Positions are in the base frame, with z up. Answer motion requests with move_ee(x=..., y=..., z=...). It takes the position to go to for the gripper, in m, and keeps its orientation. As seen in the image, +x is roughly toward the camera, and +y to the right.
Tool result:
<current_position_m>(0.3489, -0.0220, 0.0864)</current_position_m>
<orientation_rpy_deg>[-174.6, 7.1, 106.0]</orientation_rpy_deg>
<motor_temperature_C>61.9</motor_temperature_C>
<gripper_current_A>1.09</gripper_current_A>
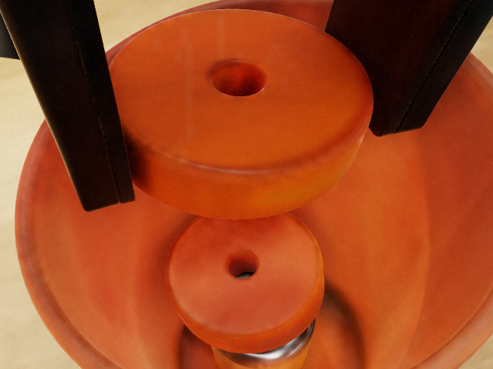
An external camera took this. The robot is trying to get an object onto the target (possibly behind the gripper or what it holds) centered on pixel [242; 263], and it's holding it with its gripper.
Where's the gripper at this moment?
(0.3489, -0.0220, 0.0864)
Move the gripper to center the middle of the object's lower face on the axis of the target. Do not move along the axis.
move_ee(x=0.3486, y=-0.0228, z=0.0864)
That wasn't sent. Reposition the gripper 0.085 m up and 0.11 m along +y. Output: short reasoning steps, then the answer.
Now at (0.3489, -0.0220, 0.0864)
Move by (0.0000, 0.1100, 0.0850)
x: 0.3489 + 0.0000 = 0.3489
y: -0.0220 + 0.1100 = 0.0880
z: 0.0864 + 0.0850 = 0.1714
Answer: move_ee(x=0.3489, y=0.0880, z=0.1714)
